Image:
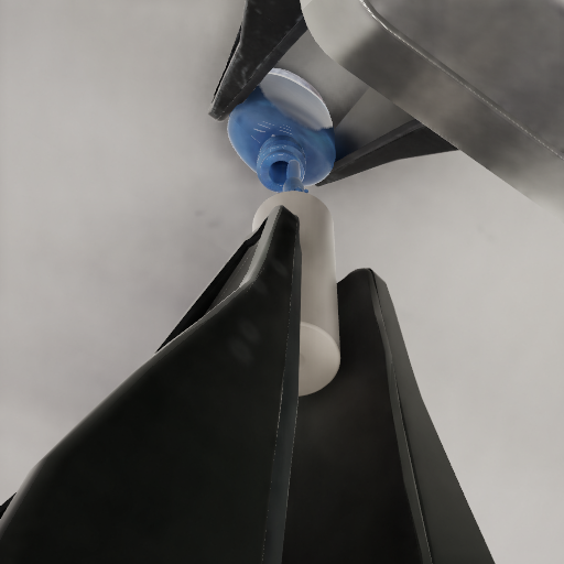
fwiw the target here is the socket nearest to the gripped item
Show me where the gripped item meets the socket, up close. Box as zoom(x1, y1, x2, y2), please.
zoom(240, 120, 360, 240)
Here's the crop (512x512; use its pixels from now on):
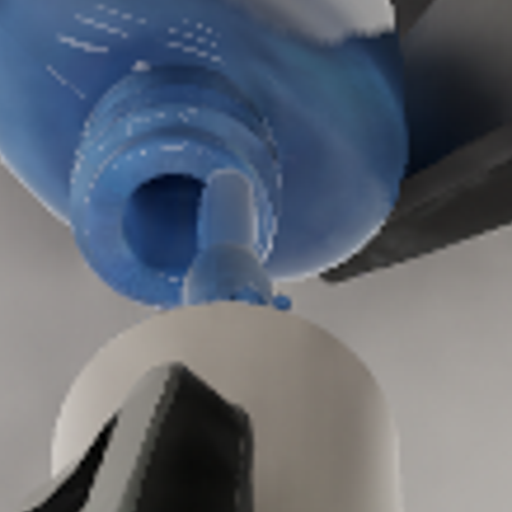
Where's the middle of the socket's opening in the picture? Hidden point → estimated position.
(174, 224)
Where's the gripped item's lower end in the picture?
(228, 180)
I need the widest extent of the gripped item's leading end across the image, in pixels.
48 px
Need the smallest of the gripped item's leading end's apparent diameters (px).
44 px
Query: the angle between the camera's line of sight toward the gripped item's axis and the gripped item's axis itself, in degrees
22.6 degrees
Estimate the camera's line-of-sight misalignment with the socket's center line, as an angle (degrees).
23.6 degrees
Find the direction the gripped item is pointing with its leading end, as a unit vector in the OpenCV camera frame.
[0.02, -0.54, 0.84]
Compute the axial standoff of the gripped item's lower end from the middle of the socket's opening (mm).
1.7 mm
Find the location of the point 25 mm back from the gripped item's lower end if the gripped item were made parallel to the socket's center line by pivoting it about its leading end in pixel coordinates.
(226, 372)
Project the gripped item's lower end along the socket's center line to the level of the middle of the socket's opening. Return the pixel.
(228, 168)
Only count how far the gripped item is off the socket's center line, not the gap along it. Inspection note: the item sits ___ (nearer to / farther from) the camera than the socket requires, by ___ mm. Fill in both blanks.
Nearer to, 3.6 mm
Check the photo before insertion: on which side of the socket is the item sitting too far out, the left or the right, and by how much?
The right, 3.1 mm
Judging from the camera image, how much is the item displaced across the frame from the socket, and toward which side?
3.1 mm toward the right
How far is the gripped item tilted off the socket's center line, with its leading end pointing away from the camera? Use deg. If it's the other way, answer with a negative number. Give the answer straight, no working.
0.1
